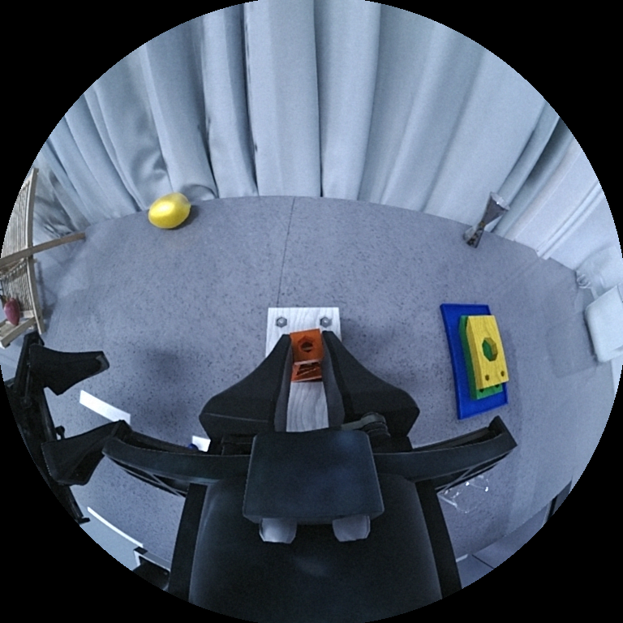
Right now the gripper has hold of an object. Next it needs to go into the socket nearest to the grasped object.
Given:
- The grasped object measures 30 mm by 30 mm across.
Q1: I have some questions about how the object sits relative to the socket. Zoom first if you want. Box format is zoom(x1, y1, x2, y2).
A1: zoom(260, 320, 360, 420)
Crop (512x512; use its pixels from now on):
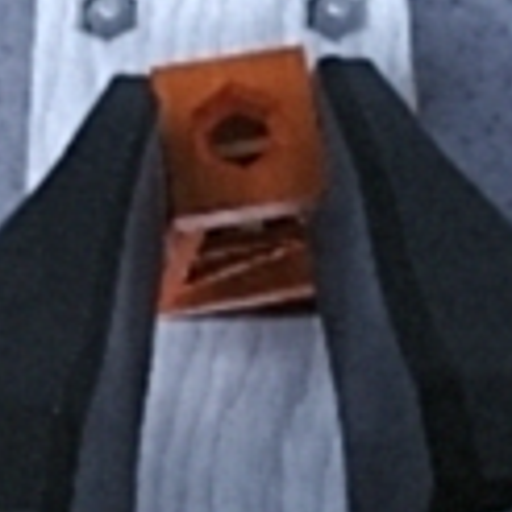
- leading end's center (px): [237, 200]
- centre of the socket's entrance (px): [222, 205]
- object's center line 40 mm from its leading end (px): [239, 130]
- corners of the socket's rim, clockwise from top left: [112, 99], [331, 98], [339, 314], [108, 315]
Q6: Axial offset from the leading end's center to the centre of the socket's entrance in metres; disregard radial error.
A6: Unclear when looking along the axis: roughly 0.0000 to 0.0100 m. A look from the side would help.
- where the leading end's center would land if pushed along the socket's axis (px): [237, 202]
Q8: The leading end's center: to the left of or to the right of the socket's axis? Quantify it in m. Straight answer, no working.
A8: right, 0.0020 m
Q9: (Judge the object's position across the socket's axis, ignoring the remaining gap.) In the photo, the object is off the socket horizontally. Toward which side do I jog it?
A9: The left side
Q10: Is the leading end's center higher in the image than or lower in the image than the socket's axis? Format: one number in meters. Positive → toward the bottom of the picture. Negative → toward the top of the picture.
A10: -0.0004
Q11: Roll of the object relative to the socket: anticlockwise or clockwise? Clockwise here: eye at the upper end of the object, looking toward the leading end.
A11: anticlockwise
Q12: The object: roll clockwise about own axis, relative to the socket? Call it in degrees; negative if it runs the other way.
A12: -9
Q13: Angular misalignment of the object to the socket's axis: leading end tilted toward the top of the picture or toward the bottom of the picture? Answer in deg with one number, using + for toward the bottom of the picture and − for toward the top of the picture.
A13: -1
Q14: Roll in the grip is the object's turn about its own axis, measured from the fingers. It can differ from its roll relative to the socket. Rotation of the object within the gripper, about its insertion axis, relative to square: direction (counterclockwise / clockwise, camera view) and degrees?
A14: counterclockwise, 9°
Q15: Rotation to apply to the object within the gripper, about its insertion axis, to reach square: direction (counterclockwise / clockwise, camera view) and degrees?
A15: clockwise, 9°
